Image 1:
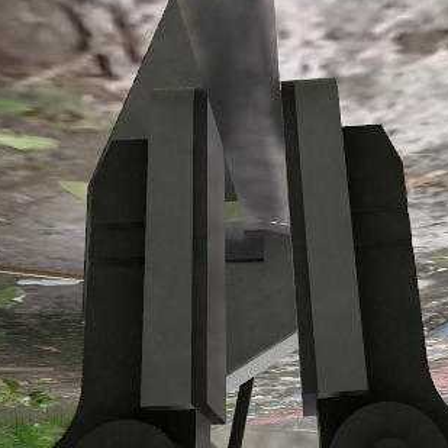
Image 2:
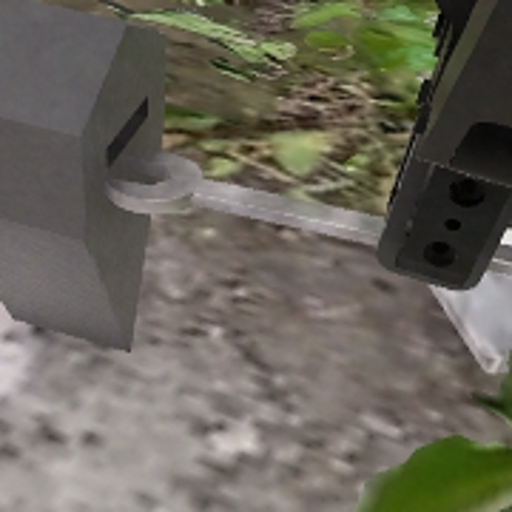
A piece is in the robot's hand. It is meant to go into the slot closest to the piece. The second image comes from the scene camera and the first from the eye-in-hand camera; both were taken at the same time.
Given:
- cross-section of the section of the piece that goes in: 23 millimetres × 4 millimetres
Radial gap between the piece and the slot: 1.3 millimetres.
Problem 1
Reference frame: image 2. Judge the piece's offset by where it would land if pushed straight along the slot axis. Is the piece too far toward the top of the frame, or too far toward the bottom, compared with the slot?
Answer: Too far toward the bottom
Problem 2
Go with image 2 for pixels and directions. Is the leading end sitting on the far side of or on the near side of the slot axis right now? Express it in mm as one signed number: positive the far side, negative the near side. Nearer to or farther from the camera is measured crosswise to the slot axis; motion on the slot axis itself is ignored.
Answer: -10
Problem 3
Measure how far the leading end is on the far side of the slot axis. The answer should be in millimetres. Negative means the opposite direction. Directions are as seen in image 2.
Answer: -10
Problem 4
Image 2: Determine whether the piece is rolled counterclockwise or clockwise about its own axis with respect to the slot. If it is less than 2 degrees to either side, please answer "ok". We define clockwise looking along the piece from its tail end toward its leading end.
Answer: Clockwise
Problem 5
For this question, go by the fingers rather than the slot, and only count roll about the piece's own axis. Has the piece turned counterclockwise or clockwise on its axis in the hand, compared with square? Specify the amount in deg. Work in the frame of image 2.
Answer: Clockwise, 9.2 degrees
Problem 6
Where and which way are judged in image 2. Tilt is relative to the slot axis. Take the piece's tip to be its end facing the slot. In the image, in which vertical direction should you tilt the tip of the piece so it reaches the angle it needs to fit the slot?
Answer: Up
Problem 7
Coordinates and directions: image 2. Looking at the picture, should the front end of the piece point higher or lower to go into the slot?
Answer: higher
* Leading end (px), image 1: (269, 234)
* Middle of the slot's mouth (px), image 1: (204, 248)
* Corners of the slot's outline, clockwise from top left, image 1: (144, 235), (263, 231), (264, 261), (143, 265)
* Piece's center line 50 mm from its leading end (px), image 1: (257, 170)
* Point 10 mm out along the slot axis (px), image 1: (199, 238)
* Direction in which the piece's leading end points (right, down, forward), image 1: [-0.02, 0.27, 0.96]
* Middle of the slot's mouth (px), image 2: (128, 131)
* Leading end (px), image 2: (113, 172)
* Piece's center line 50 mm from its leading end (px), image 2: (323, 218)
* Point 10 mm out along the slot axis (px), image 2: (167, 140)
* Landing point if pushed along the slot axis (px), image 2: (104, 170)
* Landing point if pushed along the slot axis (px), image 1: (269, 236)
